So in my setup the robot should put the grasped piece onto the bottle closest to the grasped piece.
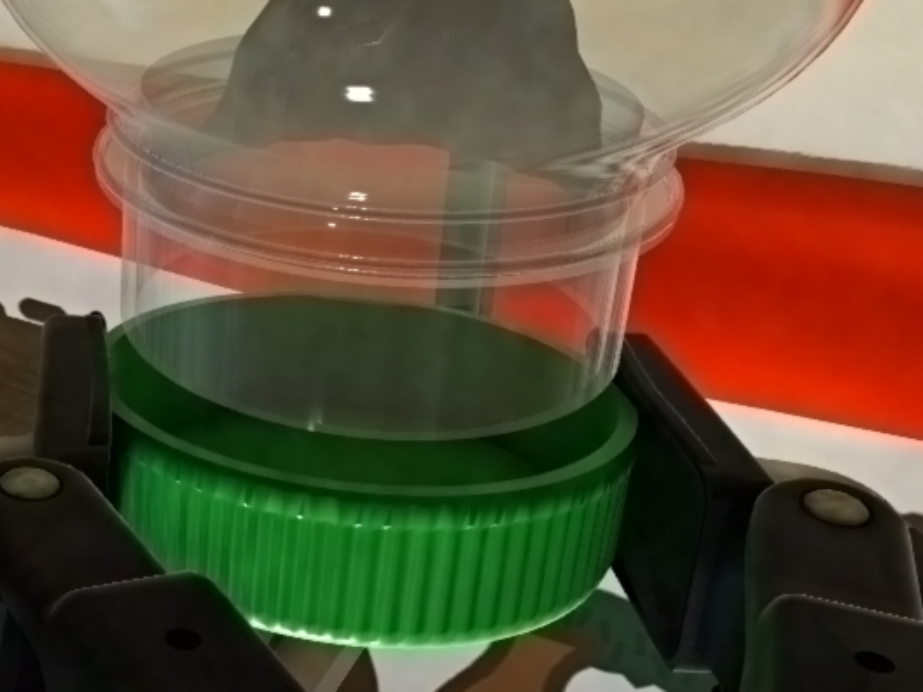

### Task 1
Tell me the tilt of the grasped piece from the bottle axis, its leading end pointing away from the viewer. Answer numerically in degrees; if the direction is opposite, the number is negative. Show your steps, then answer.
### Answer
Leading end at (354,375)
10 mm back along its center line: (346,458)
If it were straight, that would be at (347,453)
The difference has a component of 5.5 px toward the viewer
At about 4.61 px/mm, that's 5.5 / 4.61 = 1.2 mm
Its back end leans asin(1.2 / 10) = 7° that way, so its leading end points away from the viewer
Final answer: 7
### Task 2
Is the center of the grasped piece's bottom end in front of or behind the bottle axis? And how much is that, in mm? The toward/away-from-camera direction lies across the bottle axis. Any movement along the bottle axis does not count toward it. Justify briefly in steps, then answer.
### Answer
Leading end at (354,375), bottle at (362,318)
Gap along the axis ≈ 10.0 mm
Pushed straight on, it lands at (361,293)
Its miss has a component of 25.0 px away from the viewer
Scale that way ≈ 4.02 px/mm
Offset = 25.0 / 4.02 = 6.2 mm
Final answer: 6.2 mm behind
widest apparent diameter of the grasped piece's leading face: 559 px
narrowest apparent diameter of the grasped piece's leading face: 200 px
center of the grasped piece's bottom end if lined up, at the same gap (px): (355,402)
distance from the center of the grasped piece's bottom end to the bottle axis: 6.2 mm
